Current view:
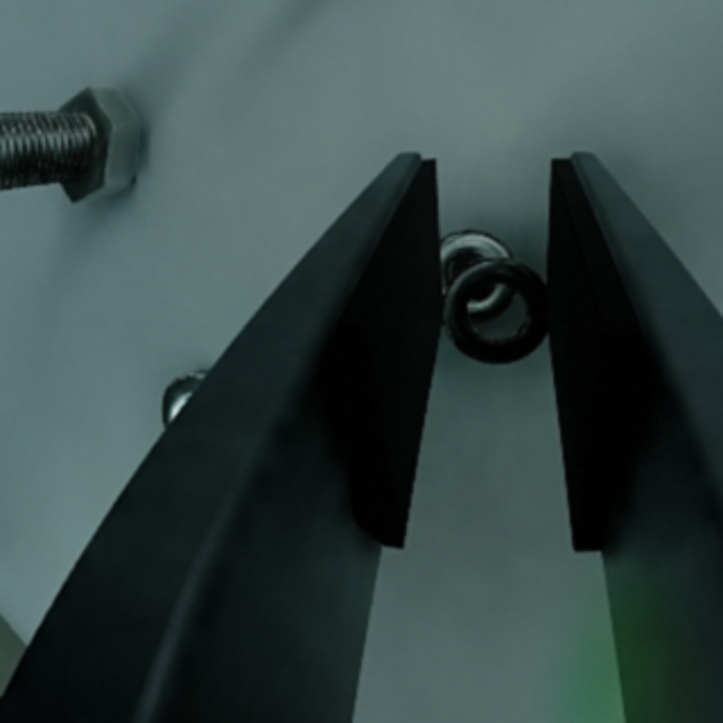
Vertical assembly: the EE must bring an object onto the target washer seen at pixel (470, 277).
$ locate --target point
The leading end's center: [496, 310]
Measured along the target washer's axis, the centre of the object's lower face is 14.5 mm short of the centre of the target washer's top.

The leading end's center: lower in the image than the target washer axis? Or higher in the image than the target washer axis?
Lower
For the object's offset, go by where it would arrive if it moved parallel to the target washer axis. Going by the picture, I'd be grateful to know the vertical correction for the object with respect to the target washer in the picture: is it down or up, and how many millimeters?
Up, 3 mm
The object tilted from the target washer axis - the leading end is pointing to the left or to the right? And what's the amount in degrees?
10.1 deg left
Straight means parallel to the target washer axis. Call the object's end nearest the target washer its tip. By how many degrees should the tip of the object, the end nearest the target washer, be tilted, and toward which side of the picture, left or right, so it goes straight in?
10.1° to the right
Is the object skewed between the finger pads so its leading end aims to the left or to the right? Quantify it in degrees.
Can't tell exactly from this view: somewhere between 9.0 deg left and 38.0 deg right. A closer look or another angle would help.
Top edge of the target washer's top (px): [469, 230]
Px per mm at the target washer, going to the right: 4.7
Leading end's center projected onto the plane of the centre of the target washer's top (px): [510, 291]
